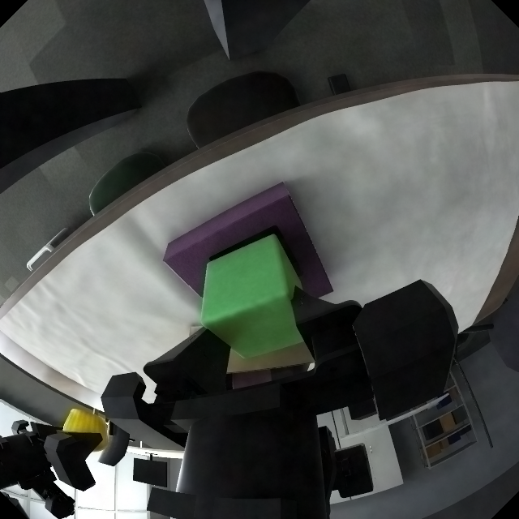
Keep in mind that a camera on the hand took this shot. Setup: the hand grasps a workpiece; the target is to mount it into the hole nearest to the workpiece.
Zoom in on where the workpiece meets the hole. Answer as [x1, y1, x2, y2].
[130, 140, 320, 330]
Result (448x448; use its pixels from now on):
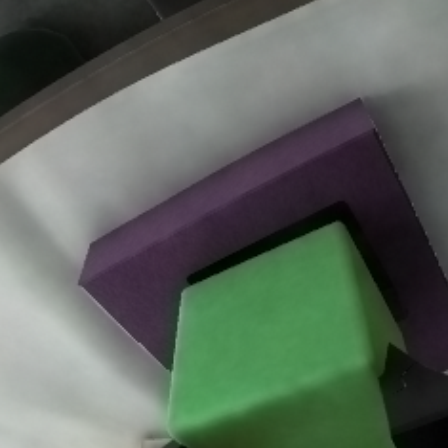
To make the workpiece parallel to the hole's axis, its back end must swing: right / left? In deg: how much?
1° right
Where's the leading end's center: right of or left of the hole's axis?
left
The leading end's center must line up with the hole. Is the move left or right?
right
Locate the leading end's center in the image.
(297, 312)
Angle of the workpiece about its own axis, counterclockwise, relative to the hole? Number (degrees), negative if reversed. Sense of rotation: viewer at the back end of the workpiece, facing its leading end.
-2
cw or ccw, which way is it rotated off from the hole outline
cw
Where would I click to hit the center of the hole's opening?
(303, 298)
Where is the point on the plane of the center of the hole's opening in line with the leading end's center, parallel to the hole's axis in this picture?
(296, 305)
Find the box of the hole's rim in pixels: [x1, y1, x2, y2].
[183, 198, 410, 375]
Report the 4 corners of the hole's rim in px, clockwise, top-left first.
(183, 277), (344, 198), (410, 316), (271, 375)
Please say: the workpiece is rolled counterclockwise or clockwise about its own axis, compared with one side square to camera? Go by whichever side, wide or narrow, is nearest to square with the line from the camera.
counterclockwise
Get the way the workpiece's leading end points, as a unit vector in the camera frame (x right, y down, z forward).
[-0.08, -0.64, 0.76]
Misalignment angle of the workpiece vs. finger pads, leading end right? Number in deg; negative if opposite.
0
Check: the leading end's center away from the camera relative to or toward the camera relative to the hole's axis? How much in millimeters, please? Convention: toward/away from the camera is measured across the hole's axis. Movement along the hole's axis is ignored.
2.7 mm away
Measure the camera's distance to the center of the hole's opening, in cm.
20.2 cm
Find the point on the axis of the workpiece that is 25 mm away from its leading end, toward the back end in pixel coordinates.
(302, 364)
